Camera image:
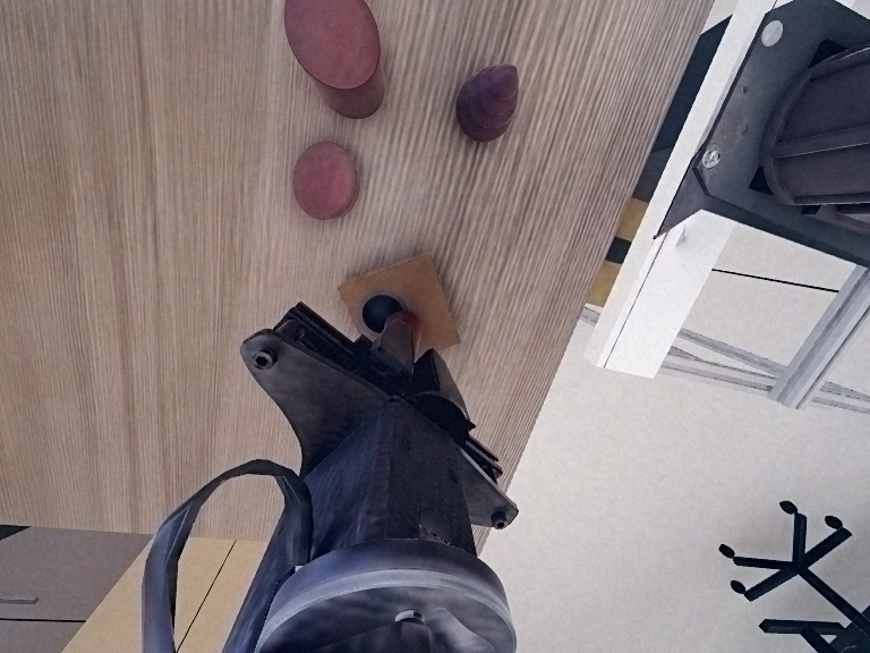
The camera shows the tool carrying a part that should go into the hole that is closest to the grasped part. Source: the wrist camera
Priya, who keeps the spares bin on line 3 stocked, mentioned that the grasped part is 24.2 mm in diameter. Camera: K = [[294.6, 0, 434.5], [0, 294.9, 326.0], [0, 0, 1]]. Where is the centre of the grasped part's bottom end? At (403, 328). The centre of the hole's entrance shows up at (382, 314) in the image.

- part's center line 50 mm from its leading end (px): (405, 361)
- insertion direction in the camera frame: [-0.10, -0.32, 0.94]
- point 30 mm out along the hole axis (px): (379, 330)
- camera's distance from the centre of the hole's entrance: 18.9 cm
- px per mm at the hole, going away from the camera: 1.5
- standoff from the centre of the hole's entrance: 0.4 mm
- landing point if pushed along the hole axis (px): (403, 328)
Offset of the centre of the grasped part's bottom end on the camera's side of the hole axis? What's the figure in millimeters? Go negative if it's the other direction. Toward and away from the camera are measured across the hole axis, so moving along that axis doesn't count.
-7.9
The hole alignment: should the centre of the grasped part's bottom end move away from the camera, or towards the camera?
towards
